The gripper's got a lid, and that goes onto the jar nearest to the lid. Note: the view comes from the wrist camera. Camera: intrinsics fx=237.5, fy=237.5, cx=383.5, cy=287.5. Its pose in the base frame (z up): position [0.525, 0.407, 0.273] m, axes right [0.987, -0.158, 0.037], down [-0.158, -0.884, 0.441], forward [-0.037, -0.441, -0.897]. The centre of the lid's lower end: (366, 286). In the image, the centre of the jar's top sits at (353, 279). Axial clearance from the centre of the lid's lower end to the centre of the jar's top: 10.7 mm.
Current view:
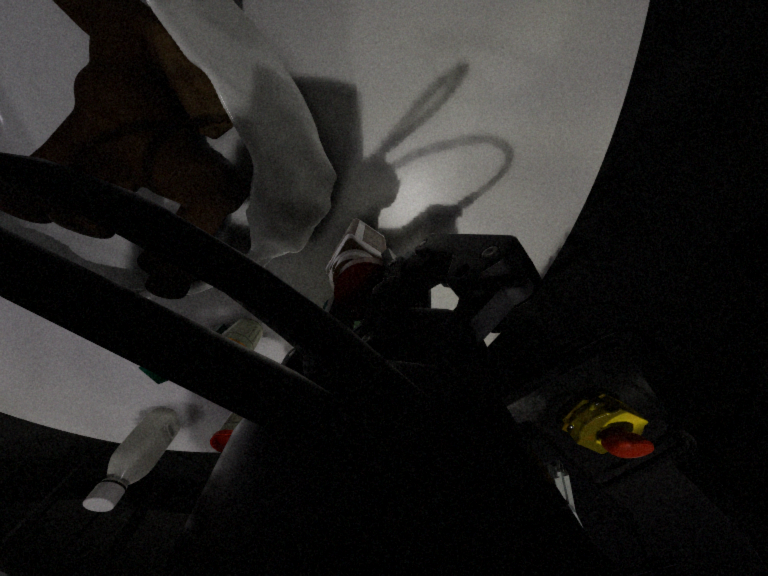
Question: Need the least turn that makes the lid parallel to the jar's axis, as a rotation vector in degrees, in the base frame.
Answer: [4, -2, 0]
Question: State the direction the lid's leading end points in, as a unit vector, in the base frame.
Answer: [-0.03, -0.06, -1.00]
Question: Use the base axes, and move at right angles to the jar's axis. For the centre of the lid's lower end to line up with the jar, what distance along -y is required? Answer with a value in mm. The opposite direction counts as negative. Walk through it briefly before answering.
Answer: Move right ≈ -9.9 mm, along [0.95, -0.31, 0.00]
Move farther from the camera ≈ 0.7 mm, along [-0.31, -0.95, 0.00]
y: -9.9 × -0.31 + 0.7 × -0.95 = 2.4 mm
Final answer: -2.4
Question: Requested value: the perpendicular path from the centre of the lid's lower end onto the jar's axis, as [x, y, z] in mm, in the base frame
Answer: [-9.6, 2.5, 0.0]
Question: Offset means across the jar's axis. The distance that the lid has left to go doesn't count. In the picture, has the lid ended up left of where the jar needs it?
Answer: No
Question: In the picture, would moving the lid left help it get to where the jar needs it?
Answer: Yes
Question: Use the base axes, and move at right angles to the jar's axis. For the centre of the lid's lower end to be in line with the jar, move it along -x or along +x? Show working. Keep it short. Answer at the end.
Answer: Move right ≈ -9.9 mm, along [0.95, -0.31, 0.00]
Move farther from the camera ≈ 0.7 mm, along [-0.31, -0.95, 0.00]
x: -9.9 × 0.95 + 0.7 × -0.31 = -9.6 mm
Final answer: -x
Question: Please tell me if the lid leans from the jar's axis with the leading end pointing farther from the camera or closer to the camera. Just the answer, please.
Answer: Farther
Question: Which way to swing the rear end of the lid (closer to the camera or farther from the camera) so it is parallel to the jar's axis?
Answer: Farther
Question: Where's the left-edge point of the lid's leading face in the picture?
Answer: (335, 282)
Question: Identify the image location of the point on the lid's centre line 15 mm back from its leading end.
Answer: (366, 294)
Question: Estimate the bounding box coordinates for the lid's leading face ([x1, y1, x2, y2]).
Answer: [336, 256, 396, 312]
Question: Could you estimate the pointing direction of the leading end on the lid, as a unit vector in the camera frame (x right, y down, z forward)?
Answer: [-0.05, -0.38, 0.92]
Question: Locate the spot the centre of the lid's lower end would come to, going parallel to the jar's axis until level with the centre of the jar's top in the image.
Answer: (366, 280)
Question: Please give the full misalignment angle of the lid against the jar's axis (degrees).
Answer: 4°
